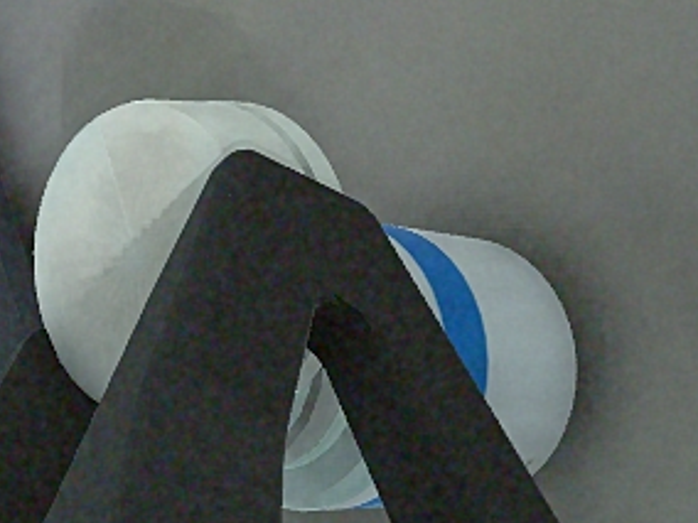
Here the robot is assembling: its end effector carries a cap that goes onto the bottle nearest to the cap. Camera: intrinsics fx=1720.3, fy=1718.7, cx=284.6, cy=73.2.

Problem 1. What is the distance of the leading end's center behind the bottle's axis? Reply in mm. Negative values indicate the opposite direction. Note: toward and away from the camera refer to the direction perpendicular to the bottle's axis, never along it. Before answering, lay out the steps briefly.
Leading end at [232, 255], bottle at [237, 357]
Gap along the axis ≈ 9.2 mm
Pushed straight on, it lands at [298, 264]
Its miss has a component of 53.1 px toward the viewer
Scale that way ≈ 8.03 px/mm
Offset = 53.1 / 8.03 = 6.6 mm
So: -6.6
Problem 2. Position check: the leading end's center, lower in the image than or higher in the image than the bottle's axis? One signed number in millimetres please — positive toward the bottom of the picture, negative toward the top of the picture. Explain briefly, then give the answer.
Leading end at [232, 255], bottle at [237, 357]
Gap along the axis ≈ 9.2 mm
Pushed straight on, it lands at [298, 264]
Its miss has a component of 98.1 px toward the top of the picture
Scale that way ≈ 10.74 px/mm
Offset = 98.1 / 10.74 = 9.1 mm
So: -9.1
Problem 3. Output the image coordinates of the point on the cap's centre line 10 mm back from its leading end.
[153, 258]
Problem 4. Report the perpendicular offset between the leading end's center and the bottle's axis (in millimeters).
11.3 mm
